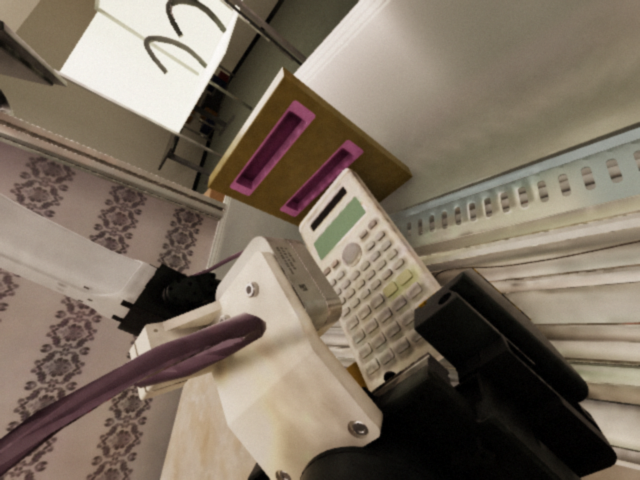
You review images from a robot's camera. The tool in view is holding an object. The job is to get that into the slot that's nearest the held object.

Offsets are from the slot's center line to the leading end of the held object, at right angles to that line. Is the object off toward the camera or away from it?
away
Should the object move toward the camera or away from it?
toward
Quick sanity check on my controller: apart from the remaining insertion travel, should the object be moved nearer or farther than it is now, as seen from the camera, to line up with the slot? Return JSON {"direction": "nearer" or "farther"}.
{"direction": "nearer"}
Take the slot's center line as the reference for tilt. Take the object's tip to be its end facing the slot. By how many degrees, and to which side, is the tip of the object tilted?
12.7° to the left
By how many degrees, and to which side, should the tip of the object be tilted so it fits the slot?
12.7° to the right
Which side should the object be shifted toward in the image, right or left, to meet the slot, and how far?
Left, 3 mm
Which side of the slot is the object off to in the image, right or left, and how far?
Right, 3 mm
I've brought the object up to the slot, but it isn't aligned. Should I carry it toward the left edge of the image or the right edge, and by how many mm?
The left edge, 3 mm
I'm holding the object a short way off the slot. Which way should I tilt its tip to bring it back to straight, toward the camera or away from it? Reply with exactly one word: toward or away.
toward
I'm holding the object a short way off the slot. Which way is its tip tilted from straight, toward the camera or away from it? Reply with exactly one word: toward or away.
away
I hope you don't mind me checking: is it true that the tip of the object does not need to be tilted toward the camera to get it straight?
No
